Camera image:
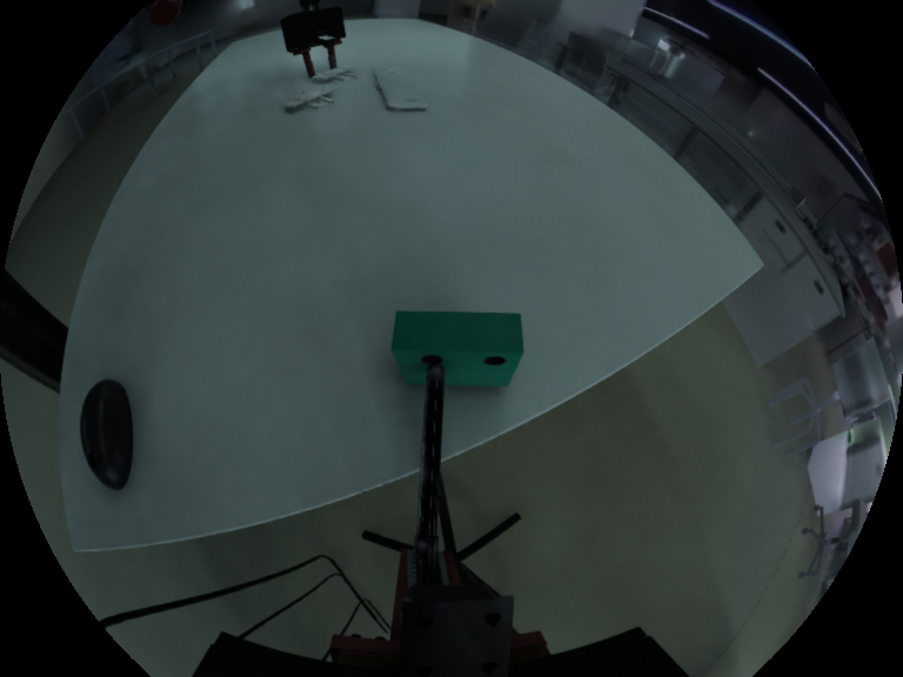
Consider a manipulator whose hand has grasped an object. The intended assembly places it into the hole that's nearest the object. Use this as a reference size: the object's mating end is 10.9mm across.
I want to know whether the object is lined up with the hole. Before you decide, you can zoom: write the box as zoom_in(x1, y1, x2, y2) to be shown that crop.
zoom_in(370, 310, 490, 430)
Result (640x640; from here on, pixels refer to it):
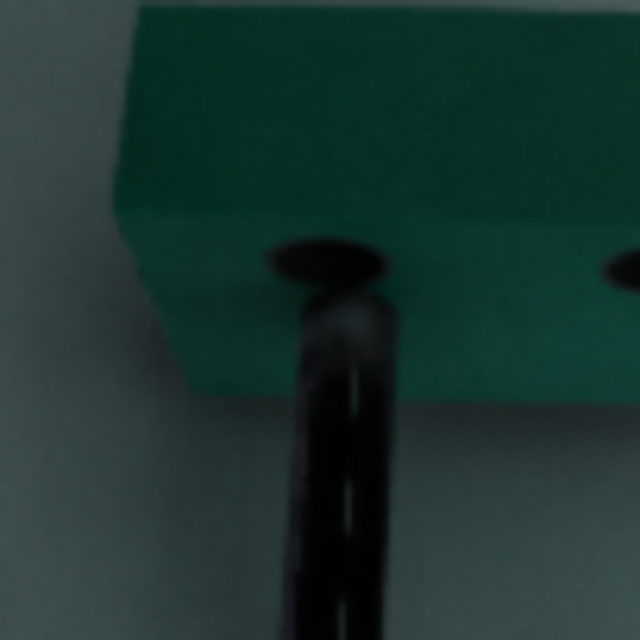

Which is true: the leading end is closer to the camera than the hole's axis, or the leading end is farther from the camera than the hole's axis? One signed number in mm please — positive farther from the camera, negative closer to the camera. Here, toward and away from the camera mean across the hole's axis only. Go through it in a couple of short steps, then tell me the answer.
Leading end at [350, 302], hole at [328, 263]
Gap along the axis ≈ 0.8 mm
Pushed straight in, it lands at [351, 295]
Its miss has a component of 30.8 px farther from the camera
Scale that way ≈ 3.58 px/mm
Offset = 30.8 / 3.58 = 8.6 mm
=> 8.6

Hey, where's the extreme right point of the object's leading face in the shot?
[399, 305]

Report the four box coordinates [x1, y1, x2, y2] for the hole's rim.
[273, 240, 383, 285]

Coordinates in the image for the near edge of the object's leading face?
[352, 283]

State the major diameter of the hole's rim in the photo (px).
111 px

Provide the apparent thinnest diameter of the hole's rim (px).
44 px

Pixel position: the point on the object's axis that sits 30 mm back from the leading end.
[334, 566]

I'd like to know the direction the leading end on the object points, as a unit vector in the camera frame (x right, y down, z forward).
[0.04, -0.89, 0.45]
